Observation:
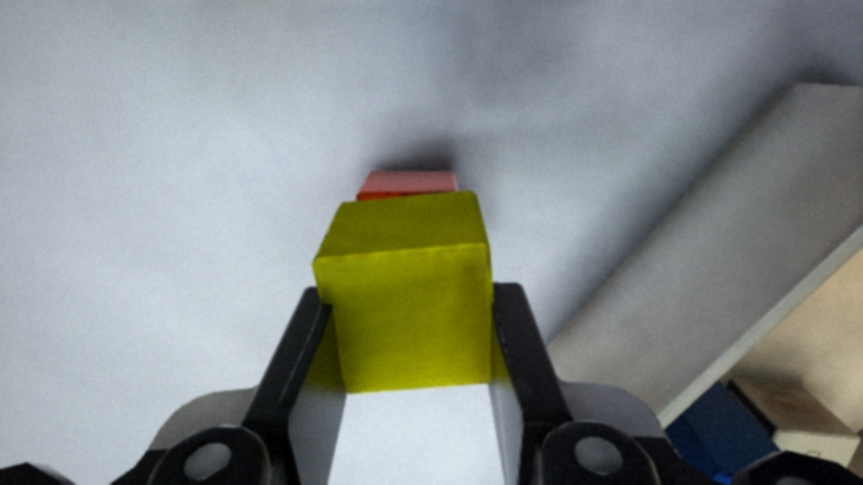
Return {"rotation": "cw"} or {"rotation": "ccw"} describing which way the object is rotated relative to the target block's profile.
{"rotation": "ccw"}
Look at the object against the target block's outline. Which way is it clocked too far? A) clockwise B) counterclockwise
B
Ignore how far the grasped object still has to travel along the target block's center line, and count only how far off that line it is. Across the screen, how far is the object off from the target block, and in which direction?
2 mm to the right
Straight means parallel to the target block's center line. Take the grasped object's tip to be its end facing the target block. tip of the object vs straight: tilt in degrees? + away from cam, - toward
-5°
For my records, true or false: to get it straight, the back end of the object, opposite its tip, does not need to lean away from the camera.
True
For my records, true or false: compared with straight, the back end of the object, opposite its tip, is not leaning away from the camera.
False
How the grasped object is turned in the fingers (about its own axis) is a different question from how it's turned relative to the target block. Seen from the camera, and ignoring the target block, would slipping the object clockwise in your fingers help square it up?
Yes
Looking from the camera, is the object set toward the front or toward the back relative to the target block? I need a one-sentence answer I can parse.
It is set toward the front.
